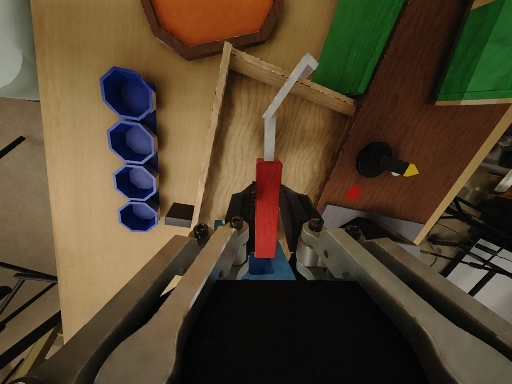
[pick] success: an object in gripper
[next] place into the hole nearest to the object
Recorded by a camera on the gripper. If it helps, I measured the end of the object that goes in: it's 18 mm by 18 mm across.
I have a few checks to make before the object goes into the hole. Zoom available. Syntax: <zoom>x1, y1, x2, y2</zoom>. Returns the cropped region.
<zoom>200, 150, 330, 280</zoom>
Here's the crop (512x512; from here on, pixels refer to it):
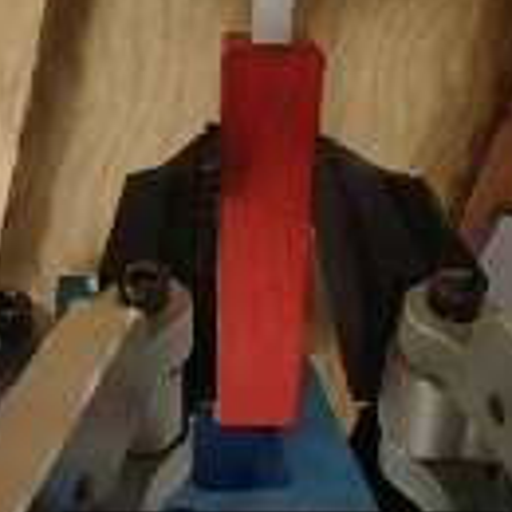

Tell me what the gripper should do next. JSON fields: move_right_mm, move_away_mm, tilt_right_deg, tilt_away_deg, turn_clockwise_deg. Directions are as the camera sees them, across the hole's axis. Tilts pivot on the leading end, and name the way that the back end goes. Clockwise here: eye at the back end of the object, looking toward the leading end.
{"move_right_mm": -2.2, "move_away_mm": -8.8, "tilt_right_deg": 6, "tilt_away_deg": 1, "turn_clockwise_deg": -8}

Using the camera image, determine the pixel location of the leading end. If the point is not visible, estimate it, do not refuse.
(255,401)

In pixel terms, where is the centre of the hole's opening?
(236,450)

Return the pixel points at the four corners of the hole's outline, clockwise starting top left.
(182,416), (271,414), (295,488), (194,493)

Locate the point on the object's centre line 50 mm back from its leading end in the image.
(263,200)

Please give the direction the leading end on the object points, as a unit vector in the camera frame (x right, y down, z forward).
[-0.01, 0.93, 0.37]

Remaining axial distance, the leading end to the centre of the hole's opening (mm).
7 mm

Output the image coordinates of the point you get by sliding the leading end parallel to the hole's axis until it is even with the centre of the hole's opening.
(250,424)

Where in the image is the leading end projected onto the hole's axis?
(240,426)
